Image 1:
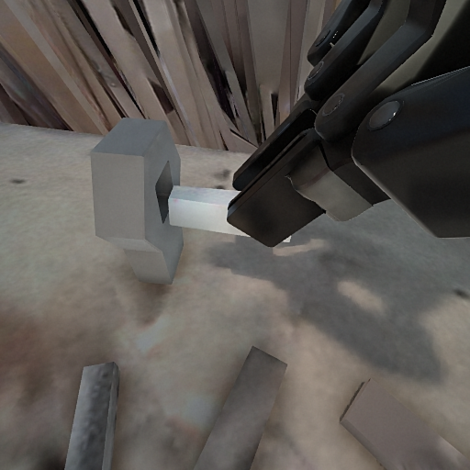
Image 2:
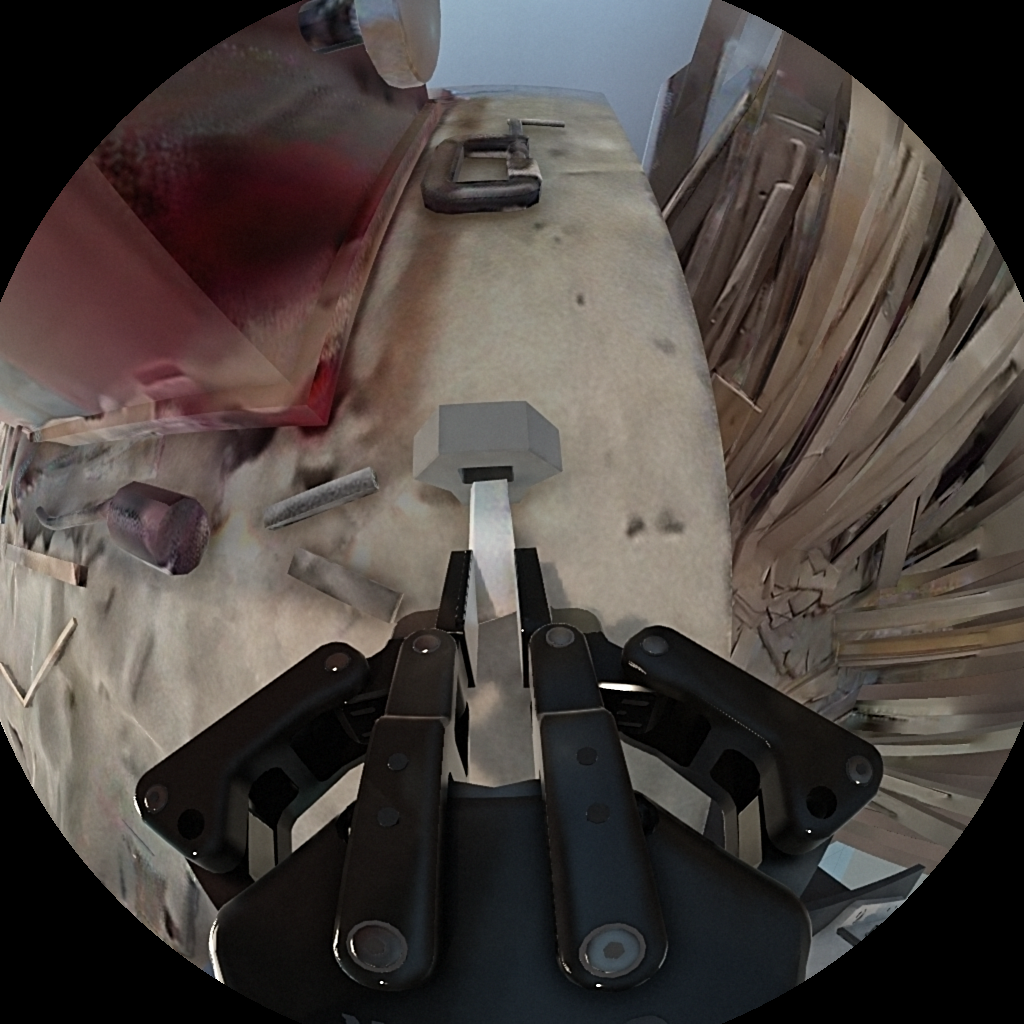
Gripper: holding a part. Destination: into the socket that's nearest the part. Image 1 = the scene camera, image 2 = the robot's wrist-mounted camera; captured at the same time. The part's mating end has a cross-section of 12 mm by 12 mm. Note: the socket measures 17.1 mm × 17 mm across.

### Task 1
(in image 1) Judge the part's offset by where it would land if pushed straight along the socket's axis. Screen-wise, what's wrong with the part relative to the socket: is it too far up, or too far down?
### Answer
It's too far down on the screen.
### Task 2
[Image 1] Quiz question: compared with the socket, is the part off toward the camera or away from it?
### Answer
Away from it
